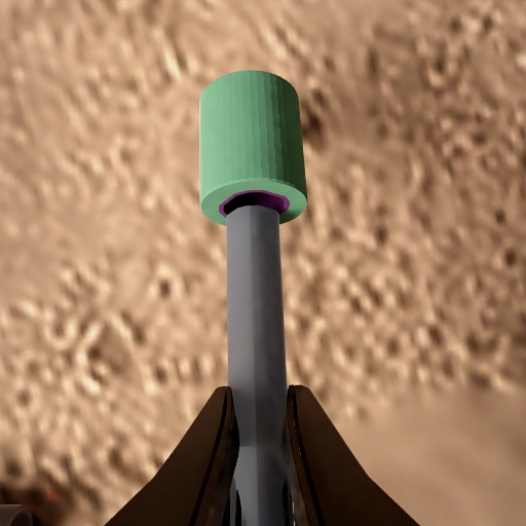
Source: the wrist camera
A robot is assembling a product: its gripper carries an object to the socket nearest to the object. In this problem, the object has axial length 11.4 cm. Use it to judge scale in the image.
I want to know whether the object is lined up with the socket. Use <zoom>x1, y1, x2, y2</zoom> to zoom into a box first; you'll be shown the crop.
<zoom>130, 170, 370, 410</zoom>
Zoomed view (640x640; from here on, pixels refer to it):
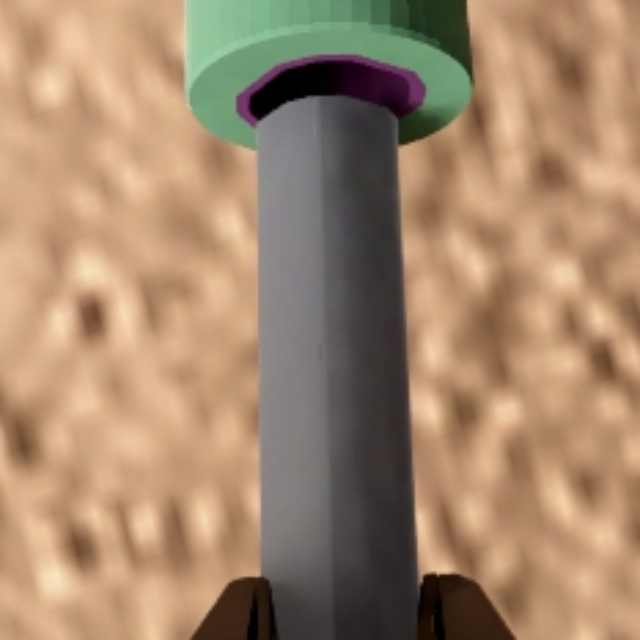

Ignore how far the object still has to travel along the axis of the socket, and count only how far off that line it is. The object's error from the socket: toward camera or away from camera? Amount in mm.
Away from camera, 4 mm.

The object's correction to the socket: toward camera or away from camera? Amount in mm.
Toward camera, 4 mm.

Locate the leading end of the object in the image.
[326, 126]

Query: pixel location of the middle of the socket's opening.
[330, 100]

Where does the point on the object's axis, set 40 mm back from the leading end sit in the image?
[339, 593]

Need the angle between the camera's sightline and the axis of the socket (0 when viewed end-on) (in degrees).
63.6°

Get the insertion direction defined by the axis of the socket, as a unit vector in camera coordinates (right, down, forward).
[-0.05, -0.94, 0.33]

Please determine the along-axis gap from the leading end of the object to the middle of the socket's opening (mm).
1 mm

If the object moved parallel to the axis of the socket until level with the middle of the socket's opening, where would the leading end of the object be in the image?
[325, 121]

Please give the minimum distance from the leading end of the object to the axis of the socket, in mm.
4 mm
